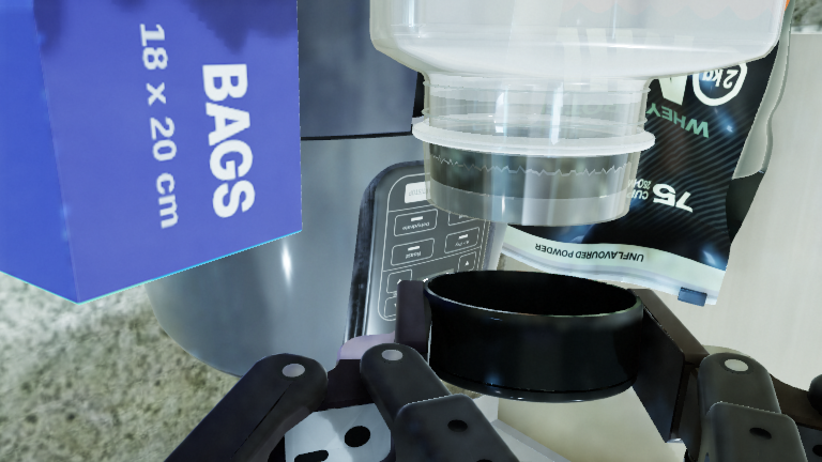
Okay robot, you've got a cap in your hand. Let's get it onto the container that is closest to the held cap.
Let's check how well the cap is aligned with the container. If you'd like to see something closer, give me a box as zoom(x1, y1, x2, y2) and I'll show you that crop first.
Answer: zoom(422, 62, 822, 462)
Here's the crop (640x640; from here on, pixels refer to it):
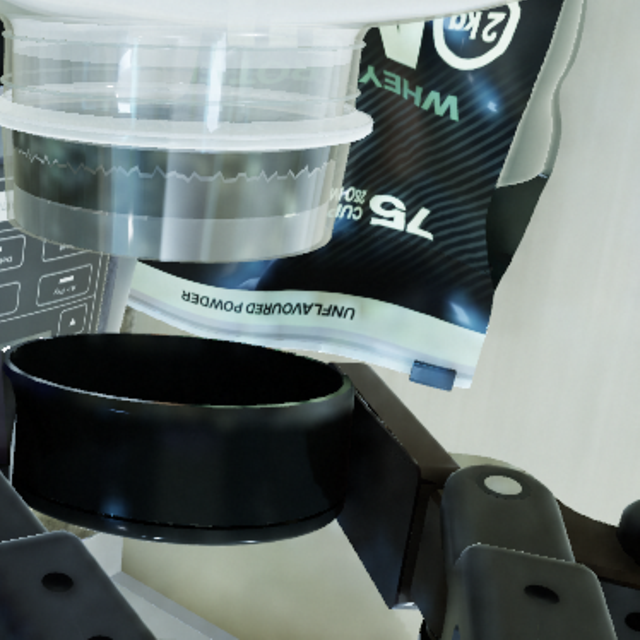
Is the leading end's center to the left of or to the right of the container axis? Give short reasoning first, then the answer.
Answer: Leading end at (171, 364), container at (165, 220)
Gap along the axis ≈ 23.1 mm
Pushed straight on, it lands at (182, 221)
Its miss has a component of 17.6 px to the right
Scale that way ≈ 6.67 px/mm
Offset = 17.6 / 6.67 = 2.6 mm
So: right
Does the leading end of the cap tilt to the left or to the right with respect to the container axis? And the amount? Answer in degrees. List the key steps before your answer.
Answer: Leading end at (171, 364)
10 mm back along its center line: (167, 425)
If it were straight, that would be at (167, 422)
The difference has a component of 0.9 px to the right
At about 6.35 px/mm, that's 0.9 / 6.35 = 0.1 mm
Its back end leans asin(0.1 / 10) = 1° that way, so its leading end points to the left
So: 1° left
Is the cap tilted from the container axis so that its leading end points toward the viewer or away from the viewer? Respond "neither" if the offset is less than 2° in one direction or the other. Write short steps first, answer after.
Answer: Leading end at (171, 364)
10 mm back along its center line: (167, 425)
If it were straight, that would be at (167, 422)
The difference has a component of 4.1 px toward the viewer
At about 2.57 px/mm, that's 4.1 / 2.57 = 1.6 mm
Its back end leans asin(1.6 / 10) = 9° that way, so its leading end points away from the viewer
So: away
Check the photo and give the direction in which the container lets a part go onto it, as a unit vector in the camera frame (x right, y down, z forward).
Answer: [0.02, -0.96, -0.28]
